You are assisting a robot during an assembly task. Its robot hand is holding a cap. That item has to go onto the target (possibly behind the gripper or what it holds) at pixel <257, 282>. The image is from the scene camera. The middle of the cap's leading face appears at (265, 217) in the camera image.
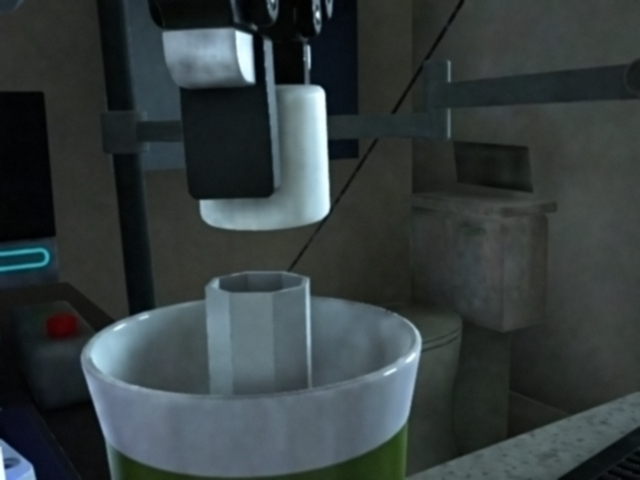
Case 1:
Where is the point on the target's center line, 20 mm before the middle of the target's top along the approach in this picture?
(255, 209)
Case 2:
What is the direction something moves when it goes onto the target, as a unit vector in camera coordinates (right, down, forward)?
[0.02, 0.99, 0.17]
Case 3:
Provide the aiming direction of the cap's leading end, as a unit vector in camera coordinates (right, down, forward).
[0.03, 0.97, 0.24]
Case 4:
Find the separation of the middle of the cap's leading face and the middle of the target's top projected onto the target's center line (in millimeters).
17.8
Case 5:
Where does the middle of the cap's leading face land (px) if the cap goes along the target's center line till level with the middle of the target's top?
(268, 282)
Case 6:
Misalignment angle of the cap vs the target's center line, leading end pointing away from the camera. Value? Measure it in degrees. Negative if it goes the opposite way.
4
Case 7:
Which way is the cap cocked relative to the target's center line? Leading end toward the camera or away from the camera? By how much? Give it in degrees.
4 deg away
